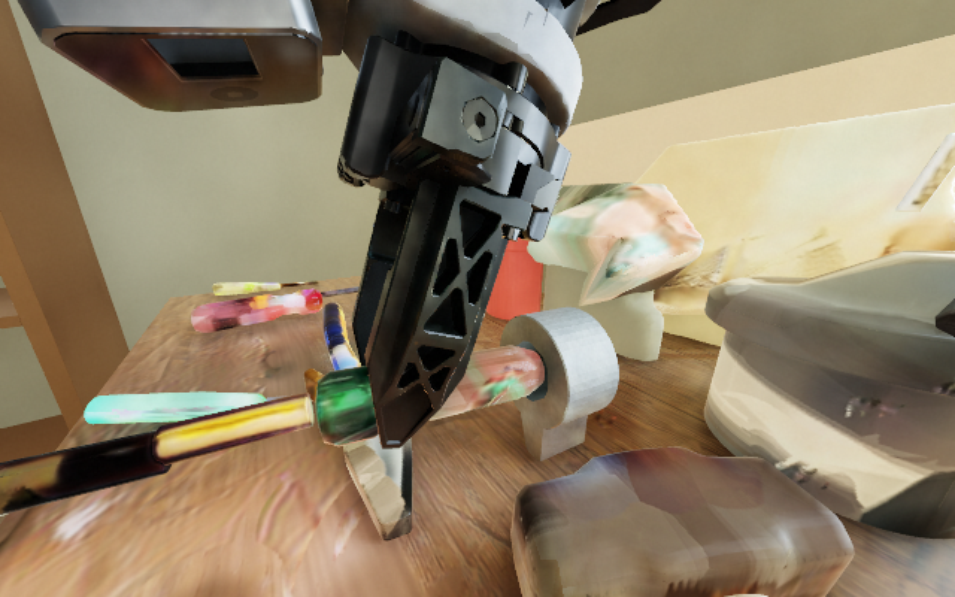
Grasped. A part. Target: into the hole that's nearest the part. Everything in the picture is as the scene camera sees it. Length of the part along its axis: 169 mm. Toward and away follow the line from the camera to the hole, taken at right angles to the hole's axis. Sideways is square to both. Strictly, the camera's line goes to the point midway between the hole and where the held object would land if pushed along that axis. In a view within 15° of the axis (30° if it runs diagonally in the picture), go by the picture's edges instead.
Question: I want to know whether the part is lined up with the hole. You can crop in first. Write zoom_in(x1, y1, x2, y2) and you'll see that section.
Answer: zoom_in(400, 250, 600, 450)
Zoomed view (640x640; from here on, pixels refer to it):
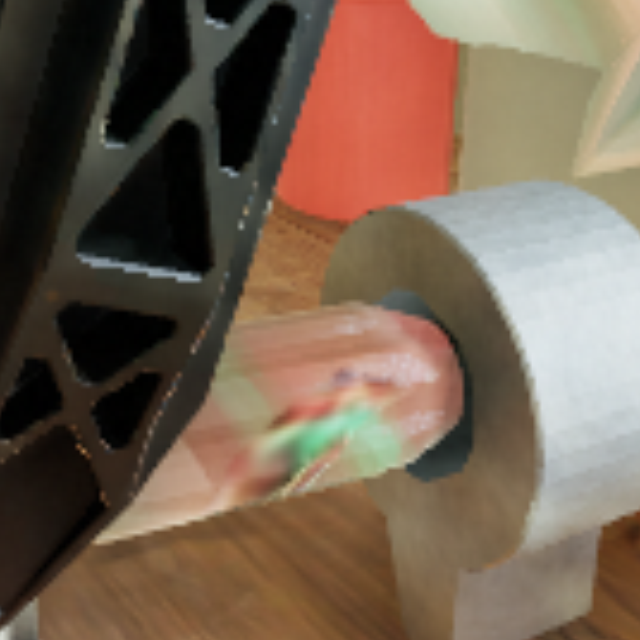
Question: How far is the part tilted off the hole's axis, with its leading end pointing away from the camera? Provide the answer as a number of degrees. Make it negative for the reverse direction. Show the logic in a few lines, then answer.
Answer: Leading end at [432, 374]
30 mm back along its center line: [228, 420]
If it were straight, that would be at [233, 429]
The difference has a component of 3.5 px away from the camera
At about 3.11 px/mm, that's 3.5 / 3.11 = 1.1 mm
Its back end leans asin(1.1 / 30) = 2° that way, so its leading end points towards the camera
Final answer: -2
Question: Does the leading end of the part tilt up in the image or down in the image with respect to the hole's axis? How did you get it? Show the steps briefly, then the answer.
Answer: Leading end at [432, 374]
30 mm back along its center line: [228, 420]
If it were straight, that would be at [233, 429]
The difference has a component of 10.1 px up in the image
At about 8.47 px/mm, that's 10.1 / 8.47 = 1.2 mm
Its back end leans asin(1.2 / 30) = 2° that way, so its leading end points down in the image
Final answer: down
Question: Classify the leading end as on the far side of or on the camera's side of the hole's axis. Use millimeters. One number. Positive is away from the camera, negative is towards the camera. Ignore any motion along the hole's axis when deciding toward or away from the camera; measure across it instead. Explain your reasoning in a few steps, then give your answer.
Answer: Leading end at [432, 374], hole at [411, 385]
Gap along the axis ≈ 0.6 mm
Pushed straight in, it lands at [436, 373]
Its miss has a component of 27.8 px towards the camera
Scale that way ≈ 4.0 px/mm
Offset = 27.8 / 4.0 = 7.0 mm
Final answer: -7.0
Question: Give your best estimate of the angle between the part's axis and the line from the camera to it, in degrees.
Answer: 58
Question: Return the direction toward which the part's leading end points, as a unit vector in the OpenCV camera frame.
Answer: [0.91, -0.10, 0.40]
